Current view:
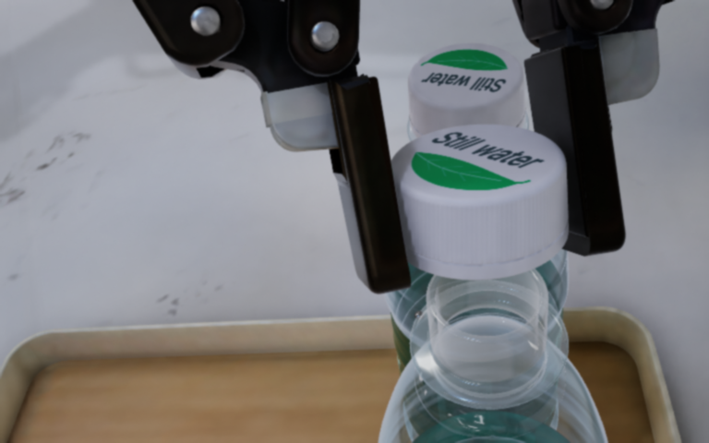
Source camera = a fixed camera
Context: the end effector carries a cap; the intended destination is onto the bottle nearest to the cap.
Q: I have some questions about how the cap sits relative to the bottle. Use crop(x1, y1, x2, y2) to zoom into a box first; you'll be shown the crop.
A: crop(310, 70, 660, 420)
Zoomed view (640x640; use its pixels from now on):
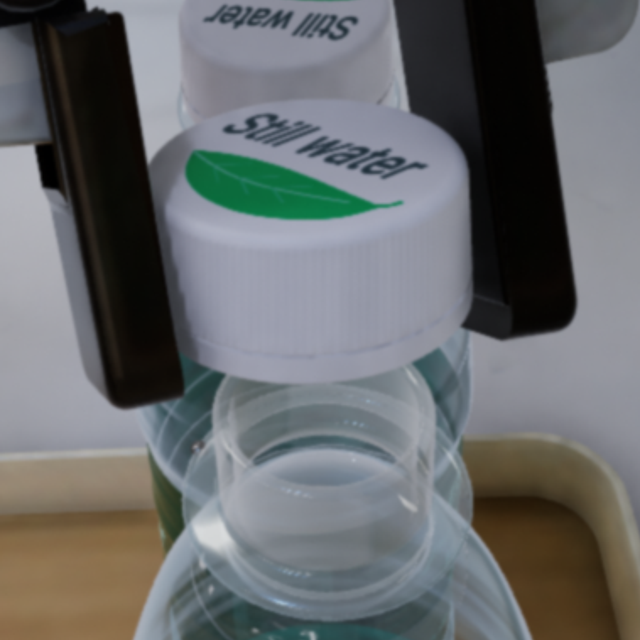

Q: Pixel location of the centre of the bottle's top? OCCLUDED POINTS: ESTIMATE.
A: x=322, y=408

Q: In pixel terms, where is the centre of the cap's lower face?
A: x=308, y=295

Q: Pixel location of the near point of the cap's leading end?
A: x=310, y=386

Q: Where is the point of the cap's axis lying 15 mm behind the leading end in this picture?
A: x=302, y=165

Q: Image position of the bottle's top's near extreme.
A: x=326, y=498

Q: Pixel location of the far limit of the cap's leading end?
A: x=306, y=219

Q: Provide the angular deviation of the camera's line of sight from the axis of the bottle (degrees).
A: 40°

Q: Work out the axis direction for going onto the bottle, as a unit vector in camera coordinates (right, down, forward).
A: [0.13, 0.71, 0.69]

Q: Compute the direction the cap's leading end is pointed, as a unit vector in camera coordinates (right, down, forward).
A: [0.11, 0.86, 0.50]

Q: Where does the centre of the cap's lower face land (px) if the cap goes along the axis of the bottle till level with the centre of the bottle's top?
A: x=313, y=434

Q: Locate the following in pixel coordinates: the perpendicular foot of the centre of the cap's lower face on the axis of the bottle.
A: x=318, y=270

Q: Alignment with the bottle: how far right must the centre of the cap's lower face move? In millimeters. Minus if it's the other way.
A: 1

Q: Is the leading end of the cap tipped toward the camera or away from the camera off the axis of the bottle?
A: Toward

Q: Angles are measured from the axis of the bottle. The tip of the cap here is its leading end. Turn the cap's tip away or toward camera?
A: away

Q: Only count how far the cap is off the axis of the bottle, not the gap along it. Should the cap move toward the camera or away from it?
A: away
